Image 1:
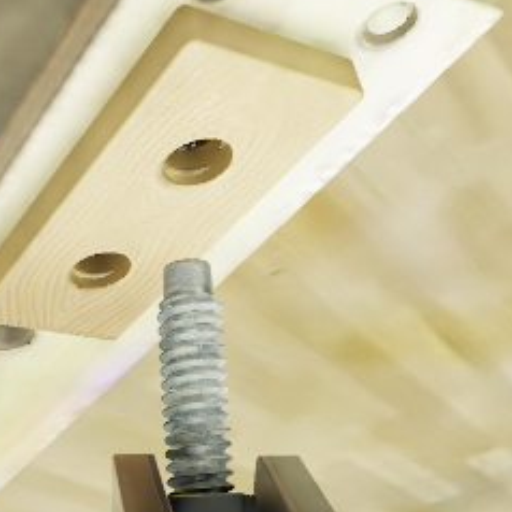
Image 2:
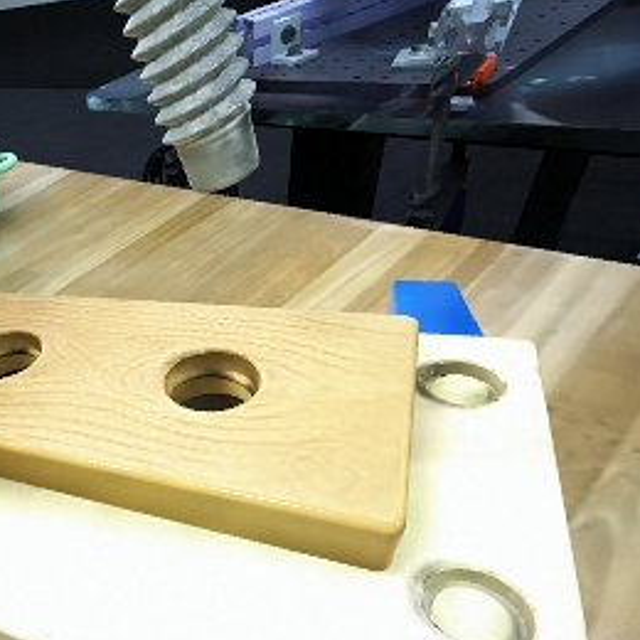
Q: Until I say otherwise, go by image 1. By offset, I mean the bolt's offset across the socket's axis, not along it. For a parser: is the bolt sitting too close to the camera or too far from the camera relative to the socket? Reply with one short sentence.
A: It is too close to the camera.
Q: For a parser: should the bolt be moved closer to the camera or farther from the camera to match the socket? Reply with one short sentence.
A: It should be moved farther from the camera.
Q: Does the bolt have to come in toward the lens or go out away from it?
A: out
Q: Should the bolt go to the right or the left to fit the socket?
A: It should go to the right.
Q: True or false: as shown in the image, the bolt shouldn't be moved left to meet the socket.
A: True
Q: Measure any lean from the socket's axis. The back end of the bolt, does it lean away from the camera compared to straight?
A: Yes
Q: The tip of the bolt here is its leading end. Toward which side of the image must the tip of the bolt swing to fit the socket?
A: Left
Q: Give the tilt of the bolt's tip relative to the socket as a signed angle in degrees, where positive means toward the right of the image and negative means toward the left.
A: +9.9°
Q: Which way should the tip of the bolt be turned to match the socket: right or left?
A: Left
